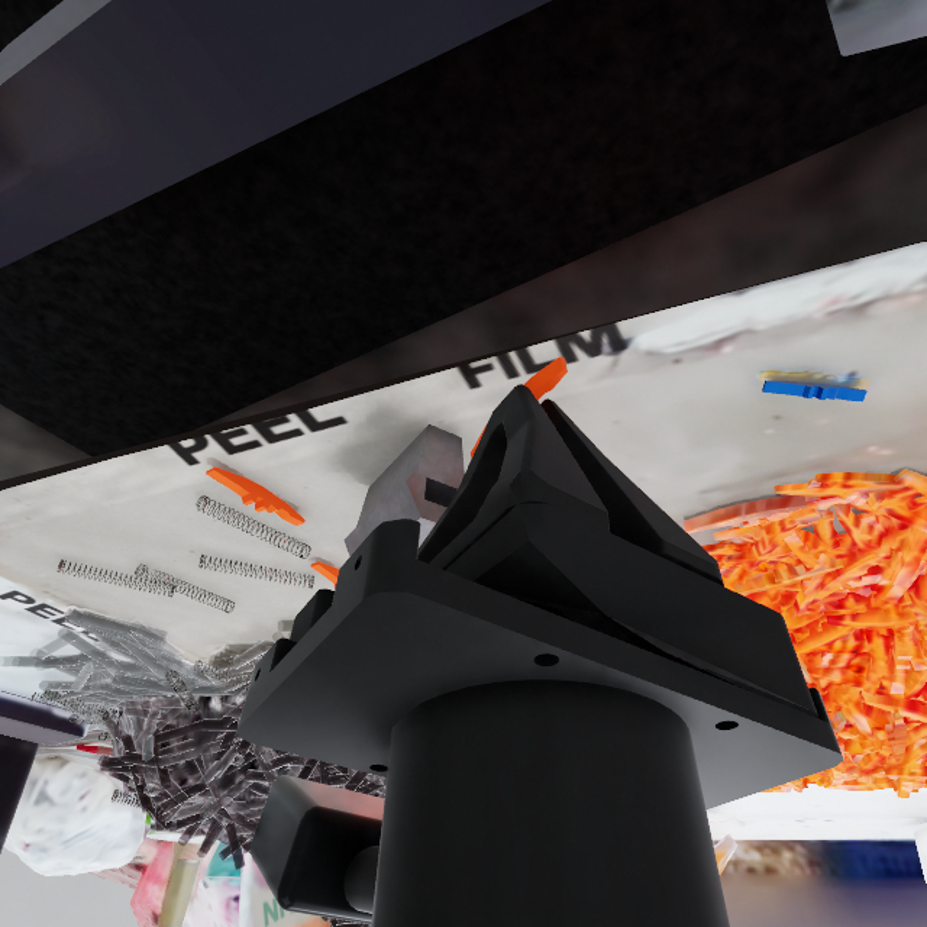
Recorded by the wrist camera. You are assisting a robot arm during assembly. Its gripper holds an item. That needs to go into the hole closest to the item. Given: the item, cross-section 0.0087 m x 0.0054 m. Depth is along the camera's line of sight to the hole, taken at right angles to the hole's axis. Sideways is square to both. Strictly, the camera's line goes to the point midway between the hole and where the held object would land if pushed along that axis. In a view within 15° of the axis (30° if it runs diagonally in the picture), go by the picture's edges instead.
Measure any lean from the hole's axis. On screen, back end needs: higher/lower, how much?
Lower, 3°
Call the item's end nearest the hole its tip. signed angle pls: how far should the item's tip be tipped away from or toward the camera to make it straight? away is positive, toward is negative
+5°
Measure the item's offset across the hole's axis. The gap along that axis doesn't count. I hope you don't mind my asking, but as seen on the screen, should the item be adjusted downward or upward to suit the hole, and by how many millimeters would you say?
Downward, 2 mm
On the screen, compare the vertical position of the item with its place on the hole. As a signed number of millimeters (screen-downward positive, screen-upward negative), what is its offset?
-2 mm
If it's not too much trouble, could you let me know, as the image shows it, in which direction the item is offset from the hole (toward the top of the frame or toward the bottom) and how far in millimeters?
Toward the top of the frame, 2 mm
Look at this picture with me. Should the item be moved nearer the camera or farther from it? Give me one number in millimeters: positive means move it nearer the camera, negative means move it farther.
+4 mm
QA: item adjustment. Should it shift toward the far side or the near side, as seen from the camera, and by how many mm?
Near side, 4 mm
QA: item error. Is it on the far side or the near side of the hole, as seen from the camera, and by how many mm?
Far side, 4 mm
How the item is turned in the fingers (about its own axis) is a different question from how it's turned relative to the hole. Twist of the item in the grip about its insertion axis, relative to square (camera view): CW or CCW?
CCW
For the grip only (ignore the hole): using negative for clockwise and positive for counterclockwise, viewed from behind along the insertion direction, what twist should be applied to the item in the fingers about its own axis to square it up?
-10°
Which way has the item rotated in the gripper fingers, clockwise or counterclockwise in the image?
Counterclockwise
